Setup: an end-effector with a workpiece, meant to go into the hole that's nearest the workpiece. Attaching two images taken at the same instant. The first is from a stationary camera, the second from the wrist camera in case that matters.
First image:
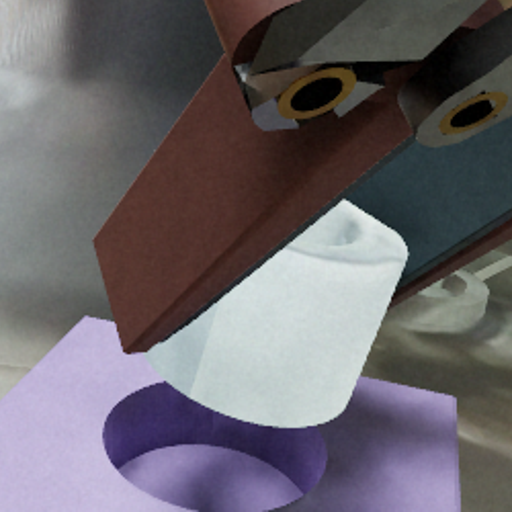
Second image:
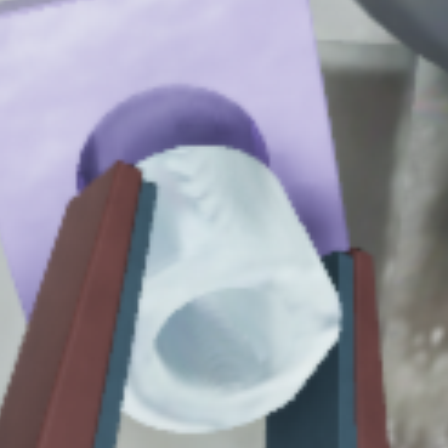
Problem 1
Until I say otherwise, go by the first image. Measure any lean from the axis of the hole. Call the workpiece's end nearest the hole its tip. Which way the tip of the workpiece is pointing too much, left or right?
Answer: It points too much to the left.
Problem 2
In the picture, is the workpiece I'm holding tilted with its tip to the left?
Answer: Yes
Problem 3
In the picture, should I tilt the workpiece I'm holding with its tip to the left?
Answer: No
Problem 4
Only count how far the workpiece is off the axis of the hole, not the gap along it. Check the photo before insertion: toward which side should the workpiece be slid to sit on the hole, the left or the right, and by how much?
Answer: The left, 4 mm
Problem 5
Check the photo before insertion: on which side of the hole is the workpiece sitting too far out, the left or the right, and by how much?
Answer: The right, 4 mm
